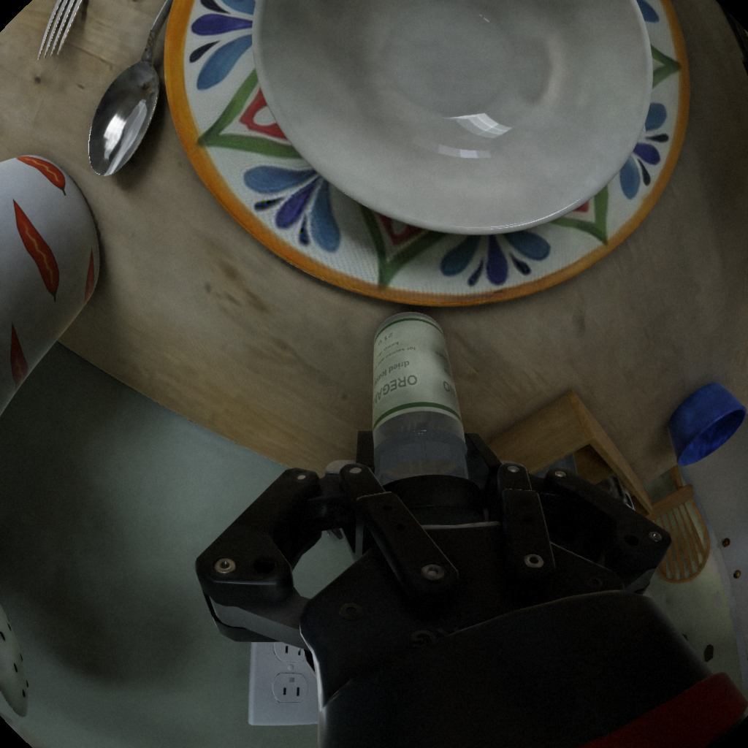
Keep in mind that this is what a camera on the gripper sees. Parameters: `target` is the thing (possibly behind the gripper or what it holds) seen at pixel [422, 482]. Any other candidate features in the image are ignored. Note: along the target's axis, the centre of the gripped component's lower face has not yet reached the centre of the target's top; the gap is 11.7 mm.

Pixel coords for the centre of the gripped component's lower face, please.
[424, 502]
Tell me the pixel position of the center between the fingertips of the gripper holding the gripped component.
[416, 448]
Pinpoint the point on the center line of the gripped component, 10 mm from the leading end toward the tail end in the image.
[426, 522]
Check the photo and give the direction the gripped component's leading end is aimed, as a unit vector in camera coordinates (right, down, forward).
[-0.01, -0.69, 0.72]
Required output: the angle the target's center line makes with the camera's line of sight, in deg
62 degrees
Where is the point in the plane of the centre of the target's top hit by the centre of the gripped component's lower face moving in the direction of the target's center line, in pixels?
[422, 479]
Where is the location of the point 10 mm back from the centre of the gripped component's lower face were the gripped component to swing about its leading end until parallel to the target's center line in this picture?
[426, 522]
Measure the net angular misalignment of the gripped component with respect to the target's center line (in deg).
0 degrees
